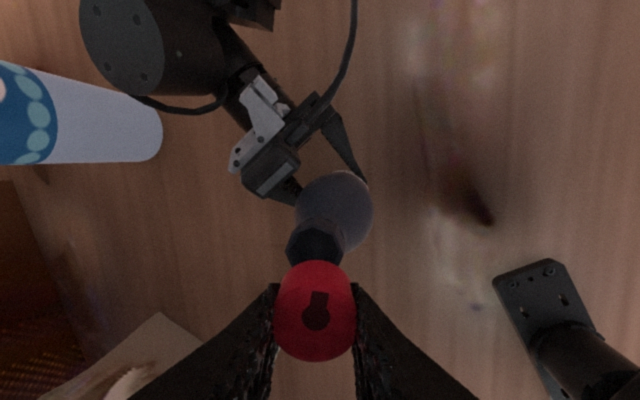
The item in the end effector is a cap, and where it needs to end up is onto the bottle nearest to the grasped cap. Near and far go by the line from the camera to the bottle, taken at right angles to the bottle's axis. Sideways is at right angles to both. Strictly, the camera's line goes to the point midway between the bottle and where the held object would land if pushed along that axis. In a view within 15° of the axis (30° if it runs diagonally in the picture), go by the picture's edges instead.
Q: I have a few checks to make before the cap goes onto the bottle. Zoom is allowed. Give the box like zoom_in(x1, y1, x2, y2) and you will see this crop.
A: zoom_in(180, 160, 390, 370)
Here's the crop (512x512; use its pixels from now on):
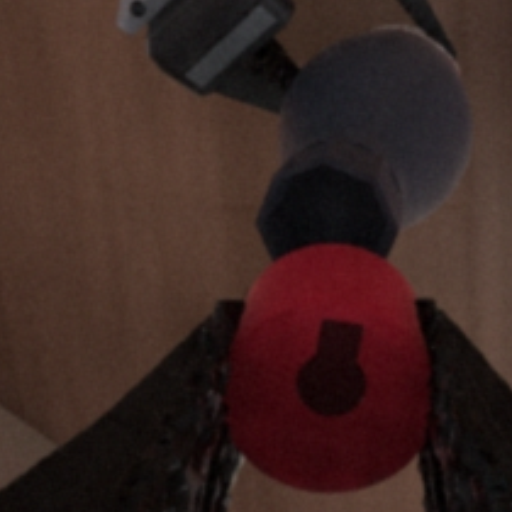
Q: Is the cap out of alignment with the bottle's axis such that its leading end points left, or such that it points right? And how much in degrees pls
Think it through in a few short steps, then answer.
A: Leading end at (332,325)
10 mm back along its center line: (330,363)
If it were straight, that would be at (320,361)
The difference has a component of 9.7 px right
At about 6.32 px/mm, that's 9.7 / 6.32 = 1.5 mm
Its rear end leans asin(1.5 / 10) = 9° that way, so its leading end points left
Final answer: 9 degrees left
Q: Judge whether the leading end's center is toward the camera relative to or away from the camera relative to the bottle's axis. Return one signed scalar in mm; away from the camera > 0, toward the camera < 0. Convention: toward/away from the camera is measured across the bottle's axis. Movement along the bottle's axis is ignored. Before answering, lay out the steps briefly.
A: Leading end at (332,325), bottle at (325,227)
Gap along the axis ≈ 4.6 mm
Pushed straight on, it lands at (337,311)
Its miss has a component of 72.4 px away from the camera
Scale that way ≈ 4.96 px/mm
Offset = 72.4 / 4.96 = 14.6 mm
Final answer: 14.6
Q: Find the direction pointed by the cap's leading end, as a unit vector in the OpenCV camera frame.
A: [0.02, -0.19, 0.98]
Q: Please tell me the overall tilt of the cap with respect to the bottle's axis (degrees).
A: 9
